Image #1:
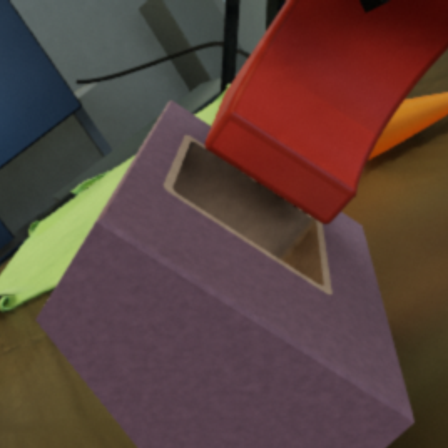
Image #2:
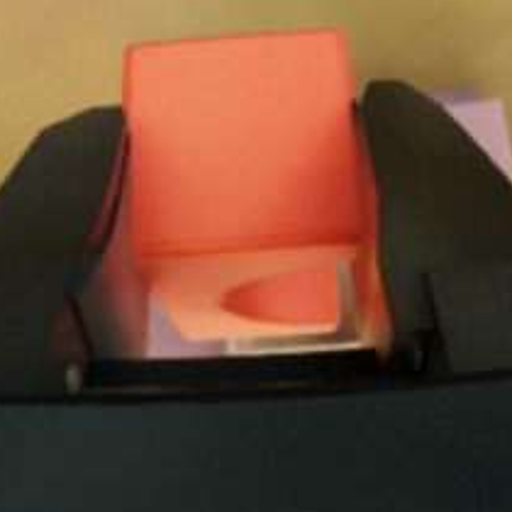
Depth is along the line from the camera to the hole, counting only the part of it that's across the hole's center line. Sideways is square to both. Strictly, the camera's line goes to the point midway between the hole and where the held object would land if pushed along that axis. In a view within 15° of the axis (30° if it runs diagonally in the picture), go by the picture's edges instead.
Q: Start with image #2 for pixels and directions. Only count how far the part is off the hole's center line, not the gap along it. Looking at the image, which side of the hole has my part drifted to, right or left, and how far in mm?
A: Left, 10.5 mm
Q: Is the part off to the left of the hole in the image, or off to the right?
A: It's off to the left.
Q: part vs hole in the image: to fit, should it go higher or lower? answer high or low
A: high
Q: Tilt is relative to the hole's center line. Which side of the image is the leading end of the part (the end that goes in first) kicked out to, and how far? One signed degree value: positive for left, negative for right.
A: 9°
